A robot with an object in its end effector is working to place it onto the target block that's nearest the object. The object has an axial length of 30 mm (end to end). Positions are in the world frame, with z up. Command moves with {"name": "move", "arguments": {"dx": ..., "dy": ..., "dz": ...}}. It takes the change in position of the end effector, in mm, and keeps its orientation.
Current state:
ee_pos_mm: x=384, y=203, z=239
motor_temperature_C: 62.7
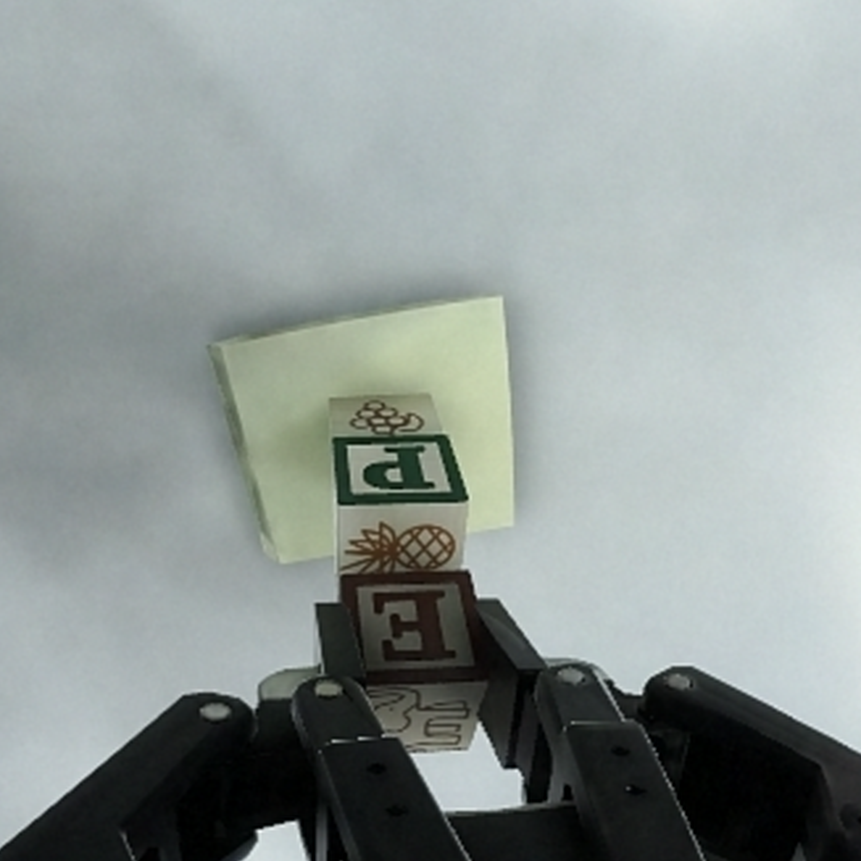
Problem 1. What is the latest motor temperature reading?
62.7 C
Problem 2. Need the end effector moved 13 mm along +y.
{"name": "move", "arguments": {"dx": 0, "dy": 13, "dz": 0}}
